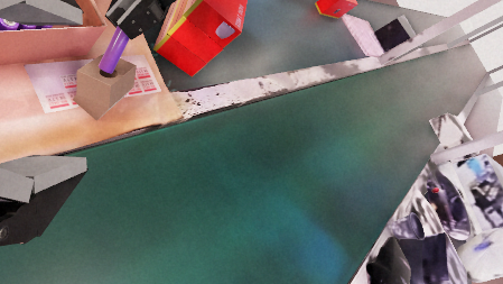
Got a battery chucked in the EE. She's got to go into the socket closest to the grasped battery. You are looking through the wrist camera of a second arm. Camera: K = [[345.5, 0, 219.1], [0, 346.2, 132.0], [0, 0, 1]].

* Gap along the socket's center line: 5.4 mm
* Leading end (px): (105, 70)
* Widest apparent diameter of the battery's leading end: 16 px
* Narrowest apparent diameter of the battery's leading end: 3 px
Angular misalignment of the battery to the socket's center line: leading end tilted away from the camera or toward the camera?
Toward
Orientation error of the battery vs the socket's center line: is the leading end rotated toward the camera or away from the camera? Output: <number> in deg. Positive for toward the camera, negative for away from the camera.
22
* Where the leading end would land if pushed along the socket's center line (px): (104, 73)
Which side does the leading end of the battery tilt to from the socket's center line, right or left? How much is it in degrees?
Left, 20 deg
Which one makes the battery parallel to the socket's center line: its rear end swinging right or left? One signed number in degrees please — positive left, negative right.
20
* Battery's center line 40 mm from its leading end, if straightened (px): (107, 40)
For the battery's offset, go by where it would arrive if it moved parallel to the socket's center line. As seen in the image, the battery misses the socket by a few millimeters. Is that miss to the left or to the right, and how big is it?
To the left, 4.2 mm
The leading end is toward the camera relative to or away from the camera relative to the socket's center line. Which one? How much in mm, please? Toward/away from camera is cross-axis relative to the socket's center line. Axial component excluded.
Unclear from this view: somewhere between 8.0 mm toward and 2.0 mm away. I'd look again from closer, or from another side.
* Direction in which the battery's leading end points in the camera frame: [-0.50, 0.85, 0.19]
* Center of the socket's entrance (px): (108, 72)
